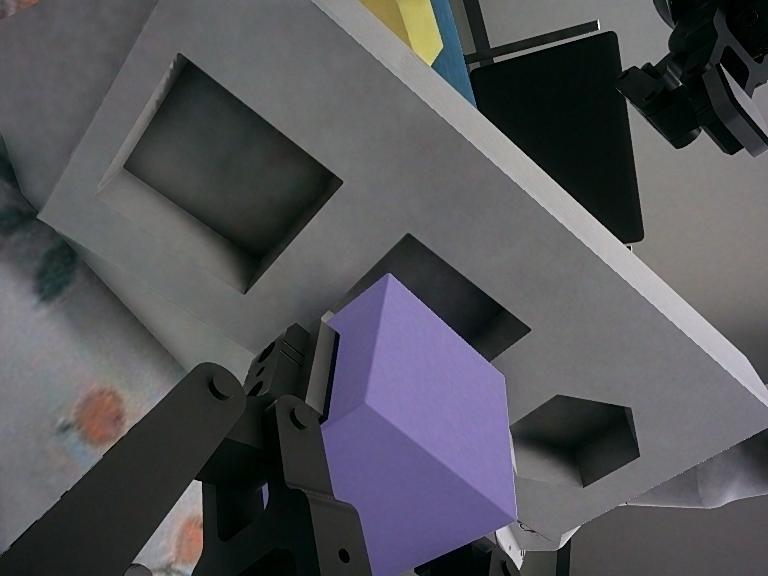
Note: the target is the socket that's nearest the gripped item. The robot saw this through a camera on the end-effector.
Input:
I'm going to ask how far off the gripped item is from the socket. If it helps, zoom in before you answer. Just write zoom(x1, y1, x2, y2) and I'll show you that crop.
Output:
zoom(170, 126, 620, 576)
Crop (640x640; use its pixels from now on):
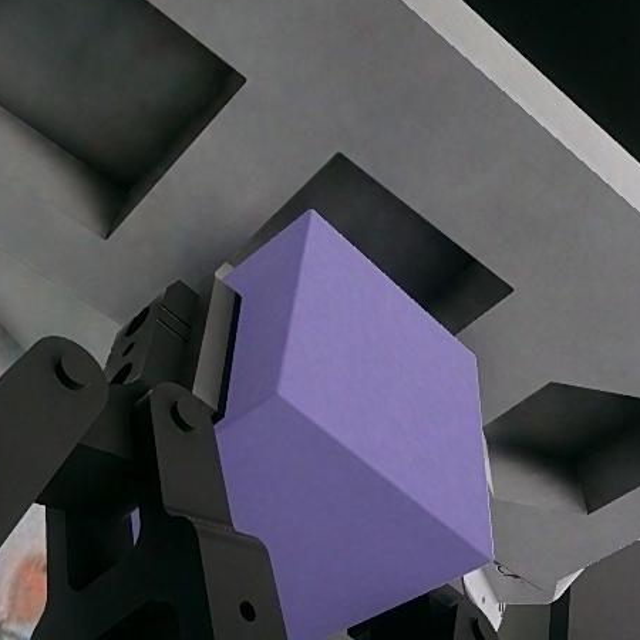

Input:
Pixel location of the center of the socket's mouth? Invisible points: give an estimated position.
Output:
(349,293)

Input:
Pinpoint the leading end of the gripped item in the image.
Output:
(311,344)

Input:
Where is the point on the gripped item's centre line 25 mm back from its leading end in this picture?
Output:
(298,431)

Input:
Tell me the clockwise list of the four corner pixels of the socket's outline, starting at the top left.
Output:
(190,297), (338,150), (515,290), (358,408)

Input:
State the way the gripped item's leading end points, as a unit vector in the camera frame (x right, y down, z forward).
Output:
[0.11, -0.56, 0.82]

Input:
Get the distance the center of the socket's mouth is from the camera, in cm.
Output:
18.7 cm

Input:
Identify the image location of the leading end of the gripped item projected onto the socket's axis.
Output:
(348,321)

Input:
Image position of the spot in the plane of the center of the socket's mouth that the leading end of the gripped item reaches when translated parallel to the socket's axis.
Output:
(314,316)

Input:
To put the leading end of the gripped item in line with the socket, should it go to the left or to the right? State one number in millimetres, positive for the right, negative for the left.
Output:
7.5

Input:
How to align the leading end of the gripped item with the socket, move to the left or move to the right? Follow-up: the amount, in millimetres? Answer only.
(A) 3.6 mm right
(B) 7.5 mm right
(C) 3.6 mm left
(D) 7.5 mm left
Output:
B

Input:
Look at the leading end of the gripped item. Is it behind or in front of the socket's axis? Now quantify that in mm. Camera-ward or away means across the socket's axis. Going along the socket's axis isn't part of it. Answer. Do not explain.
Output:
7.4 mm behind

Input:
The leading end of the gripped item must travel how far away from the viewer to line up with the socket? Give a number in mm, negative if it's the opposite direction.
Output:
-7.4

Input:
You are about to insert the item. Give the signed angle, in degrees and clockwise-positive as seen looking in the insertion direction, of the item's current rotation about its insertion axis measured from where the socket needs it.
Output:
+5°

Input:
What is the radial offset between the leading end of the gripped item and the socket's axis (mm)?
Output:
10.6
